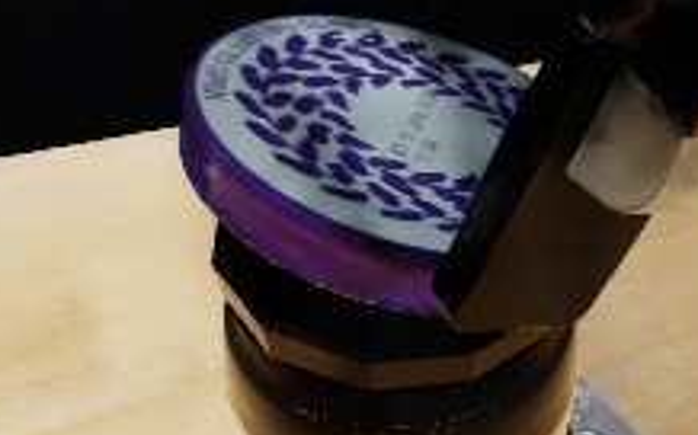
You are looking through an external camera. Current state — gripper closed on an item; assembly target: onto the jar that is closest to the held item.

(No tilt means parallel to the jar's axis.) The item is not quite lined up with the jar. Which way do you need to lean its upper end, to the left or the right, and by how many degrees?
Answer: To the left, 12.8°
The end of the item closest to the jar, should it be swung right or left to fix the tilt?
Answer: It should be swung right.
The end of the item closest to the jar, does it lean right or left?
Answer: It leans left.
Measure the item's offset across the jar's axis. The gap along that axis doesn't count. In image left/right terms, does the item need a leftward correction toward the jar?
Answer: Yes
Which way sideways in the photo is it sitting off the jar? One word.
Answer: right
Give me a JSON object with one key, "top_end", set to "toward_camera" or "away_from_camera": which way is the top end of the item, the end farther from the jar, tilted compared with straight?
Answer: {"top_end": "away_from_camera"}
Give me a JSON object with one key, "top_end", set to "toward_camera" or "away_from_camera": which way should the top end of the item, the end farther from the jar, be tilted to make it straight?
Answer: {"top_end": "toward_camera"}
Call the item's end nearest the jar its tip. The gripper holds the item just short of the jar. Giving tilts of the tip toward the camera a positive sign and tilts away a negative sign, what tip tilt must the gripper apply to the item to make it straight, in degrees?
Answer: -5.4°
